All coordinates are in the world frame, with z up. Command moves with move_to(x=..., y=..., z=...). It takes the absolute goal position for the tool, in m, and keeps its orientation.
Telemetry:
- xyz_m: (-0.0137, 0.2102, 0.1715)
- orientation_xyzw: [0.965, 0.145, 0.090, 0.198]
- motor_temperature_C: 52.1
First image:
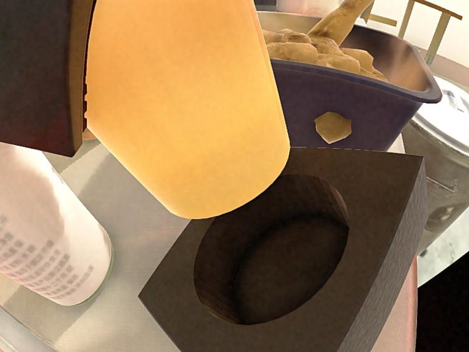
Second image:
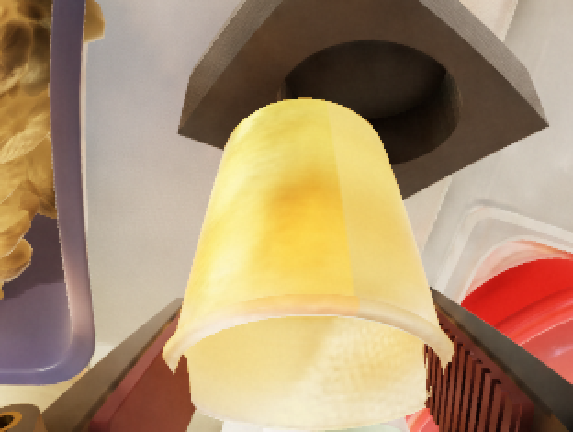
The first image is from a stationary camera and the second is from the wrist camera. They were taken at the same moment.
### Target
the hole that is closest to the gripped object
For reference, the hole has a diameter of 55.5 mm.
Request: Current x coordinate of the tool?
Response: -0.0137

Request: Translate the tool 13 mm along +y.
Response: move_to(x=-0.0137, y=0.2232, z=0.1715)
